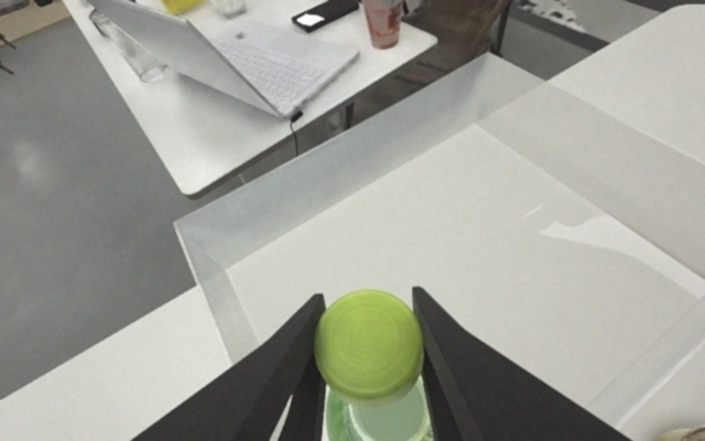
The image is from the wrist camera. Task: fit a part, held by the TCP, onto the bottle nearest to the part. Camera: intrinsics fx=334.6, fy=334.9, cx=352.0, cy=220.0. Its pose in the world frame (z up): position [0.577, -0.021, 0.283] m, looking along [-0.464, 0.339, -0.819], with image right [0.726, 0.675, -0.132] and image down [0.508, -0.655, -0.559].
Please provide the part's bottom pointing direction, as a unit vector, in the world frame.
[0.06, -0.07, -1.00]

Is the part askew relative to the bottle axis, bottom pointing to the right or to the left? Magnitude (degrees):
0.1° right

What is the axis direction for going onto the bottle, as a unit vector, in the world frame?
[0.00, 0.00, -1.00]

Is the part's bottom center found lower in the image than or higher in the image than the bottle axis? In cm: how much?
0.97 cm higher

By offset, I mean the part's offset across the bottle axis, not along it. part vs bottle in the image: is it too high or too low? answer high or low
high

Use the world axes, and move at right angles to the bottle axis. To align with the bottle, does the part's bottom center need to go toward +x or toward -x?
+x

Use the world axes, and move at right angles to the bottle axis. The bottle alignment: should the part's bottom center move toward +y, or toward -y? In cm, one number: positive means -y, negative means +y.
0.48

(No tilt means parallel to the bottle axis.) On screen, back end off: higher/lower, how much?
Higher, 5.2°

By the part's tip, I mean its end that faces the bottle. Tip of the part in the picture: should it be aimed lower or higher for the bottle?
higher

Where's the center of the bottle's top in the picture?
(388, 399)

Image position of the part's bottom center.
(370, 351)

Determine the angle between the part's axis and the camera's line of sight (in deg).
18.8

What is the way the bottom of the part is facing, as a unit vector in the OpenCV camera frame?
[0.13, 0.63, 0.76]

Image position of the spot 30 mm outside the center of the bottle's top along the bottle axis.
(383, 386)

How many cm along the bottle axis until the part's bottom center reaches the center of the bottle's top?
Can't tell exactly when looking along the axis: roughly 1.80 to 3.20 cm. A side view would help.

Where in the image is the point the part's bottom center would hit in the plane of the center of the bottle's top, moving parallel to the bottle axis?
(377, 369)
